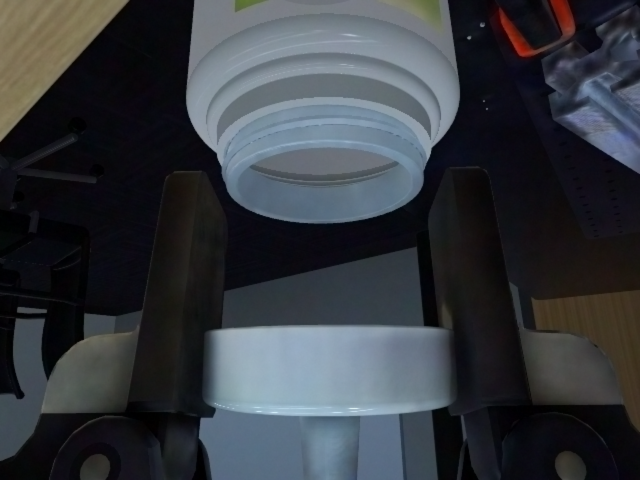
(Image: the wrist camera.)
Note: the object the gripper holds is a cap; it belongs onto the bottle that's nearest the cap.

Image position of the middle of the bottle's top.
[324, 191]
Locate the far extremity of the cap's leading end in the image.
[328, 336]
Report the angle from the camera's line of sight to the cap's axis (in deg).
87°
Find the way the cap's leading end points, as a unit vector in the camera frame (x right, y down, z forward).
[-0.01, -0.97, 0.24]
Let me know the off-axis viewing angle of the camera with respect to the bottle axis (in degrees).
66°
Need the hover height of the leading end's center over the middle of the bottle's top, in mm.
24 mm
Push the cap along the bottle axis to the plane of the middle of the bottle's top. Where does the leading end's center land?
[325, 199]
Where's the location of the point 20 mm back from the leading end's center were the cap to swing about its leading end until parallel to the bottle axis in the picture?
[332, 465]
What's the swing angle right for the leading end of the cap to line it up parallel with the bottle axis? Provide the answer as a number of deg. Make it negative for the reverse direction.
-1
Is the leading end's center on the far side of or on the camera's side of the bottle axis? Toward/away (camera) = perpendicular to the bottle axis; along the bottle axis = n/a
Far side
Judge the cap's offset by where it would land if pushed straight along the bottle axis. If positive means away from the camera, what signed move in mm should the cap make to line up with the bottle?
-4 mm
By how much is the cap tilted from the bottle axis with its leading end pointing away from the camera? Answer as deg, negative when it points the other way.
-4
